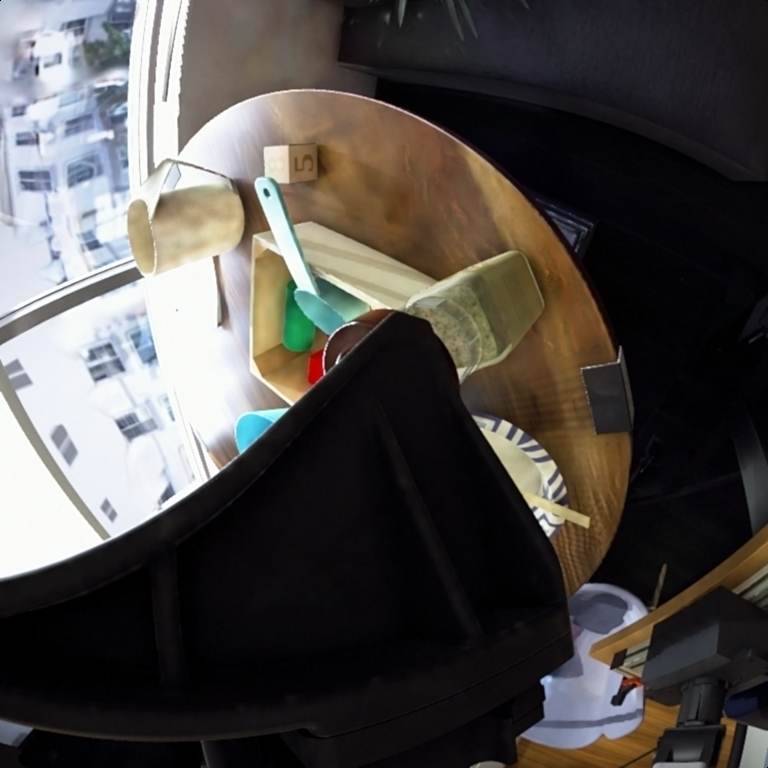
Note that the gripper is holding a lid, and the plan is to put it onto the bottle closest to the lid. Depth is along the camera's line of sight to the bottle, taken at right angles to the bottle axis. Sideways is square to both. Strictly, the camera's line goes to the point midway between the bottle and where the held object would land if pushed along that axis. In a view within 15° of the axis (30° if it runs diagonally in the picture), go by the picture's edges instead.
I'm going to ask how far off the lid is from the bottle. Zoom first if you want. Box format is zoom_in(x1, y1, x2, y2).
zoom_in(310, 240, 590, 520)
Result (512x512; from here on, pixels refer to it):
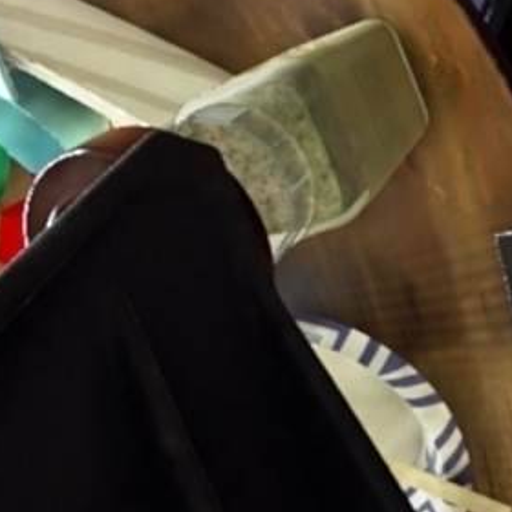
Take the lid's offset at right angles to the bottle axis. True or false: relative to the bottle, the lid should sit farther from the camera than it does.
True
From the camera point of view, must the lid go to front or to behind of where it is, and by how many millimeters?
To behind, 9.9 mm
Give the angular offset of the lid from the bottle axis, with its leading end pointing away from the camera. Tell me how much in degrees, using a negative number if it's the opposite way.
-1.0
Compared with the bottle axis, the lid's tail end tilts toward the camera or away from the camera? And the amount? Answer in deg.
1.0 degrees away
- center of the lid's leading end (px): x=160, y=245
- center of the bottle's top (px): x=216, y=199
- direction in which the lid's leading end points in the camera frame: [0.58, -0.45, 0.68]
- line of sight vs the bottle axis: 37.6 degrees
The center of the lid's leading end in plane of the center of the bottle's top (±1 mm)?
no
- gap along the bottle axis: 33.8 mm
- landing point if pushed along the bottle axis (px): x=246, y=178
